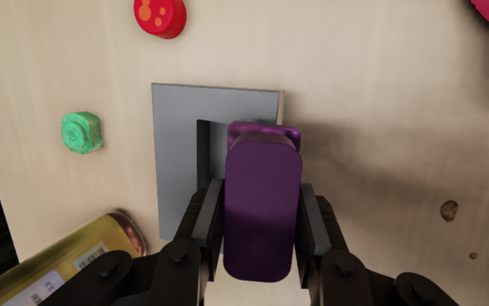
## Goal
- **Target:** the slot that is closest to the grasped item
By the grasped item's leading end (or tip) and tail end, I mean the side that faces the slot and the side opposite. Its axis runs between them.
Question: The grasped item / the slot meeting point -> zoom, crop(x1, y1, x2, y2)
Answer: crop(170, 36, 440, 306)
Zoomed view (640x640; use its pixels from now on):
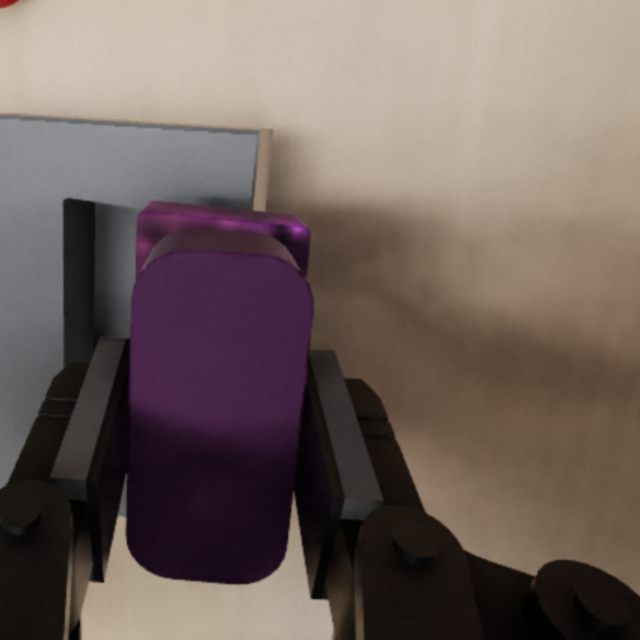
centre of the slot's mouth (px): x=119, y=328
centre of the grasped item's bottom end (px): x=213, y=350
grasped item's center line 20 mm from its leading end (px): x=213, y=391
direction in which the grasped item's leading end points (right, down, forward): [0.07, -0.26, 0.96]
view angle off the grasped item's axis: 22°
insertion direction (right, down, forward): [0.26, -0.26, 0.93]
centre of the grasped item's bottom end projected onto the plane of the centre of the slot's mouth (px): x=226, y=326

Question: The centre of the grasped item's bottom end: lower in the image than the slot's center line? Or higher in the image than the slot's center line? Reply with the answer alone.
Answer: higher

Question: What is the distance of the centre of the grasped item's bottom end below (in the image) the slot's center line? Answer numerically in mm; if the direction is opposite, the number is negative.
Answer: -3

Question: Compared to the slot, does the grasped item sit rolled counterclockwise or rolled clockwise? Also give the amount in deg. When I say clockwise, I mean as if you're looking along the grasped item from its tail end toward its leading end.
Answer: 1° counterclockwise

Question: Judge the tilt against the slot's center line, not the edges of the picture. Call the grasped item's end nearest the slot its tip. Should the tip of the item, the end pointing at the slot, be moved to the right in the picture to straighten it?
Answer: Yes

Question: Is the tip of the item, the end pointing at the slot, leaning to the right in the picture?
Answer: No

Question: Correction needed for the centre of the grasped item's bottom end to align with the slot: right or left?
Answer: left

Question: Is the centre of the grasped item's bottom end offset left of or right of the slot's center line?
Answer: right
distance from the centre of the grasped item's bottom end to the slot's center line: 29 mm
